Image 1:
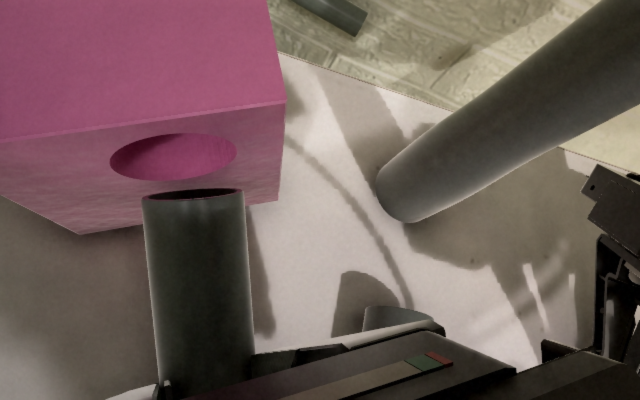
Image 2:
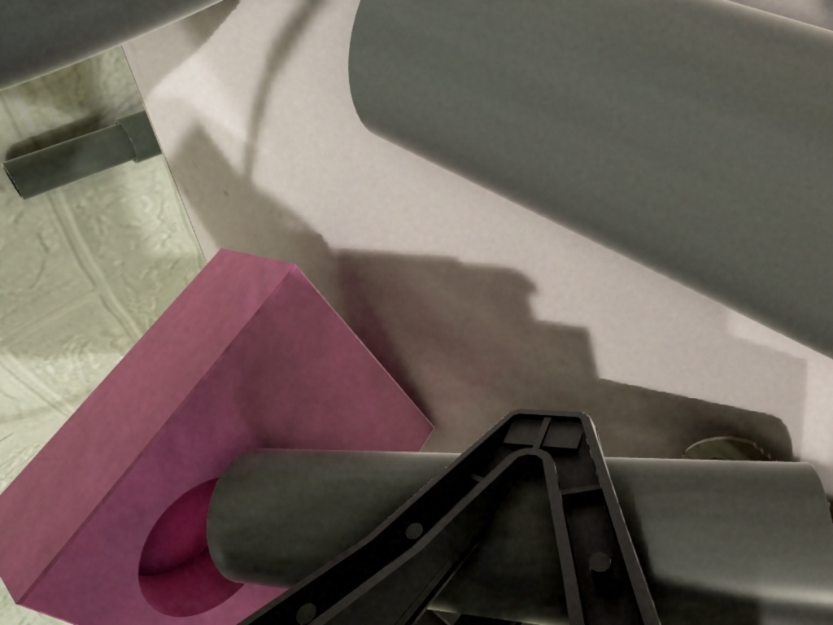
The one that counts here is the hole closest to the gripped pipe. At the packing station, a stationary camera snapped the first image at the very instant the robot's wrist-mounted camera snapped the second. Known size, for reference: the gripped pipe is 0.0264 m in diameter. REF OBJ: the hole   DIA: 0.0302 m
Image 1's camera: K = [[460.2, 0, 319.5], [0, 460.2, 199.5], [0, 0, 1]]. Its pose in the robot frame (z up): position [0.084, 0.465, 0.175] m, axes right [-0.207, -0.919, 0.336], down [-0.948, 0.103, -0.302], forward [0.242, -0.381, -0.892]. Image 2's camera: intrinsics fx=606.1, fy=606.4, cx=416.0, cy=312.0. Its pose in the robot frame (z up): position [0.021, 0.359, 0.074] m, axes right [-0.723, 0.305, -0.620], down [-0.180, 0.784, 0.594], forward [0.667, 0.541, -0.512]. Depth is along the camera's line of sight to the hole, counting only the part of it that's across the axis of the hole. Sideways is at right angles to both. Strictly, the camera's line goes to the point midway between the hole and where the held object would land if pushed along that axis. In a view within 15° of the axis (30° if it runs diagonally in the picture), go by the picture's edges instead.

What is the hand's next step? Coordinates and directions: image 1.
Swing the gripped pipe's rear end 3° right and 23° to the near side, pivoting on its leading end. Shift the gripped pipe 3.1 mm left and 9.5 mm to the near side. Then push it straight in.
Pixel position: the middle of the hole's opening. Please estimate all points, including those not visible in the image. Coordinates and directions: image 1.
(176, 159)
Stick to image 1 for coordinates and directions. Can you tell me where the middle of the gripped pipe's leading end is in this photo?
(193, 193)
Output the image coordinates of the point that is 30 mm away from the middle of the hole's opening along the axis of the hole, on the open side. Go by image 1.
(193, 279)
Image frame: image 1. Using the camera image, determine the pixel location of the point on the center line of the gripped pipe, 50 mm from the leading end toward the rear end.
(208, 370)
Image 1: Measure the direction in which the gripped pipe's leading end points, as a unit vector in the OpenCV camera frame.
[-0.05, -0.99, -0.13]
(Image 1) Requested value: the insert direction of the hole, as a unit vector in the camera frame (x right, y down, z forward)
[-0.21, -0.95, 0.24]
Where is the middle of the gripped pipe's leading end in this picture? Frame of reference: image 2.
(251, 513)
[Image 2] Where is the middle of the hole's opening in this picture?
(211, 545)
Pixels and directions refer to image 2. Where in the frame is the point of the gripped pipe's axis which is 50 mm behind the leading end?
(482, 531)
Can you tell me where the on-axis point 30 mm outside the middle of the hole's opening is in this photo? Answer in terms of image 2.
(295, 619)
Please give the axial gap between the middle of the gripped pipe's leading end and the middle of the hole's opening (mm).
6.4 mm
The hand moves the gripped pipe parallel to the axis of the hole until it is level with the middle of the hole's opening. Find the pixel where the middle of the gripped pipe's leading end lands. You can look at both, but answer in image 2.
(235, 501)
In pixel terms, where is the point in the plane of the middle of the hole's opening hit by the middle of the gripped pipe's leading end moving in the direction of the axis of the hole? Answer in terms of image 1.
(190, 171)
